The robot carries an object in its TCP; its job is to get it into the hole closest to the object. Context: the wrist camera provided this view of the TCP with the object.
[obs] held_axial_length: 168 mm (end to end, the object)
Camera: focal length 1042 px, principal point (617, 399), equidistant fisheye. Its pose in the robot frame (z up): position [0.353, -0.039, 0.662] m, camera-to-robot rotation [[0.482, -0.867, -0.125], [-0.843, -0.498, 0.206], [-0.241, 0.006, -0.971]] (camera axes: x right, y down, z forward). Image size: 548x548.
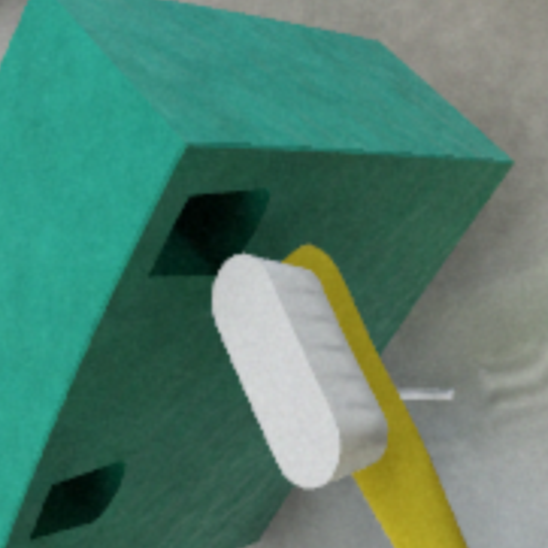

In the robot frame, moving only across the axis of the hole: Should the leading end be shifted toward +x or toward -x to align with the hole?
-x
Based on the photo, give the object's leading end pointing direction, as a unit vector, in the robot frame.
[0.49, 0.87, -0.06]
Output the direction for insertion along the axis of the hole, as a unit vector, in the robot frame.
[0.23, 0.97, 0.00]
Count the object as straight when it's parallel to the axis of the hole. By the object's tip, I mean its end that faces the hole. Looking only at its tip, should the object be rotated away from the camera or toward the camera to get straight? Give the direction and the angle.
Away from the camera, 2°
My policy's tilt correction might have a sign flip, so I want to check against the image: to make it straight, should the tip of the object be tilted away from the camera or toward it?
The tip should be tilted away from the camera.
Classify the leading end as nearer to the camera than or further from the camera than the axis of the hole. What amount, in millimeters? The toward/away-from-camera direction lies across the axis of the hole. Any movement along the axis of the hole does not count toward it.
0.2 mm further
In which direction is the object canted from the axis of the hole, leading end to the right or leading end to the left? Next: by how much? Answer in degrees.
16° right
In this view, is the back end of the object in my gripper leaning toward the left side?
Yes
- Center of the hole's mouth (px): (213, 234)
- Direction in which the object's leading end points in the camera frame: [-0.48, -0.86, 0.17]
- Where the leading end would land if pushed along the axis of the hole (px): (229, 220)
